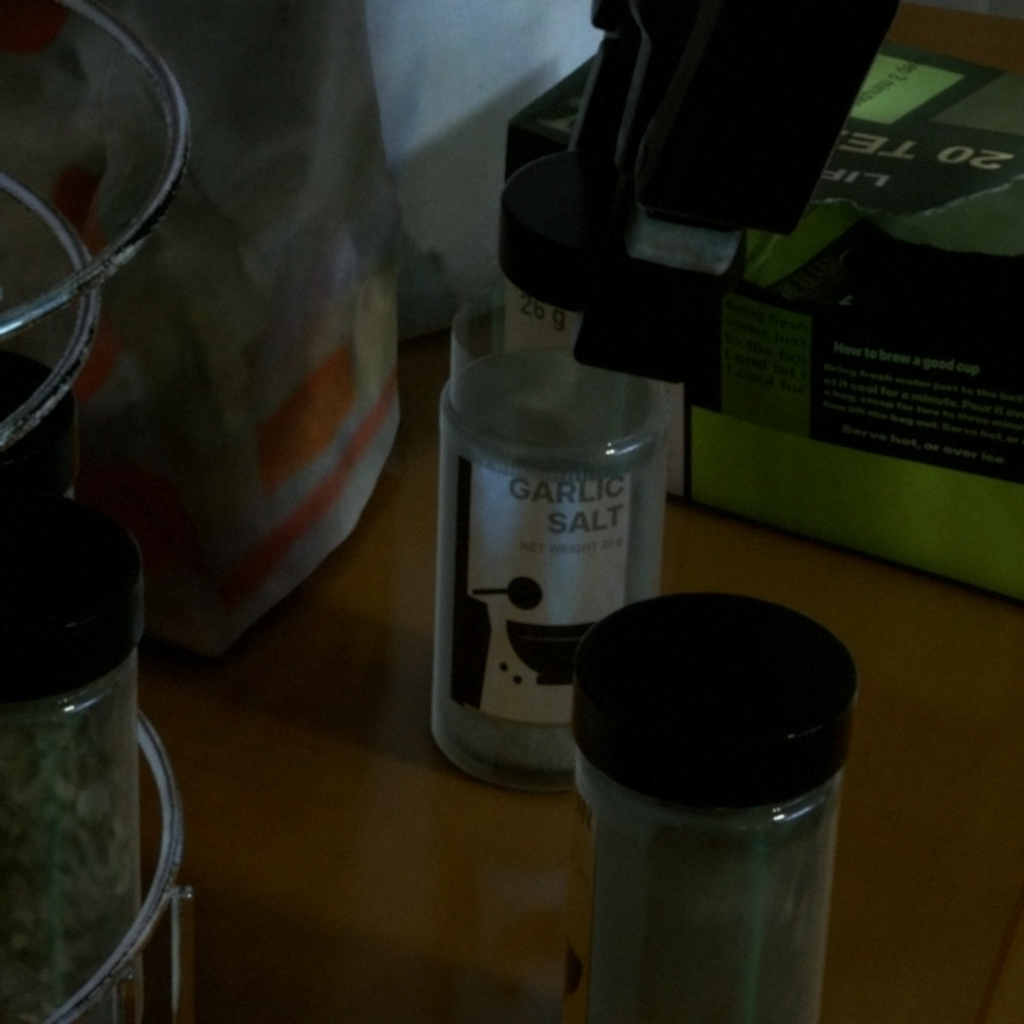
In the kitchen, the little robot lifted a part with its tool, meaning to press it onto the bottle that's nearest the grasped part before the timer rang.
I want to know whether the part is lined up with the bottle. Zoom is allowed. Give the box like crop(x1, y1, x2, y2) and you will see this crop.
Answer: crop(280, 0, 900, 620)
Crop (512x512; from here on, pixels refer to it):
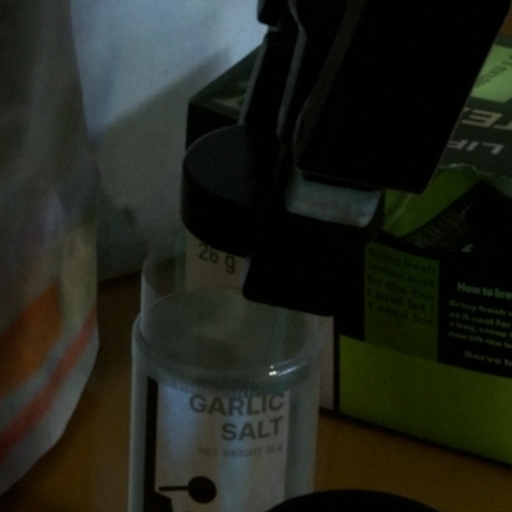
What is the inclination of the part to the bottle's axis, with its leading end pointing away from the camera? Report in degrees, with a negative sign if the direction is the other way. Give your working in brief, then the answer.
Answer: Leading end at [281, 214]
10 mm back along its center line: [284, 174]
If it were straight, that would be at [284, 174]
The difference has a component of 0.5 px toward the camera
At about 1.99 px/mm, that's 0.5 / 1.99 = 0.3 mm
Its top leans asin(0.3 / 10) = 2° that way, so its leading end points away from the camera
Answer: 2
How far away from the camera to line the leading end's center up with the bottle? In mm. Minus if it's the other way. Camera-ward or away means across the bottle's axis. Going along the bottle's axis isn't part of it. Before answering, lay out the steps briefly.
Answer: Leading end at [281, 214], bottle at [228, 327]
Gap along the axis ≈ 28.3 mm
Pushed straight on, it lands at [275, 327]
Its miss has a component of 2.1 px away from the camera
Scale that way ≈ 2.12 px/mm
Offset = 2.1 / 2.12 = 1.0 mm
Answer: -1.0
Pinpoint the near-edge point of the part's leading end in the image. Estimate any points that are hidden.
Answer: [280, 264]
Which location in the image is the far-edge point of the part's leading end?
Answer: [283, 168]
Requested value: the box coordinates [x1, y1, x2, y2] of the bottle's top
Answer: [134, 283, 322, 373]
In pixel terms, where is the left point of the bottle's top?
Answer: [133, 322]
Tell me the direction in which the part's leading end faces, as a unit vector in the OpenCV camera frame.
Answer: [-0.03, 0.85, 0.52]
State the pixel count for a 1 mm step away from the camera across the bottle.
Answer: 2.1
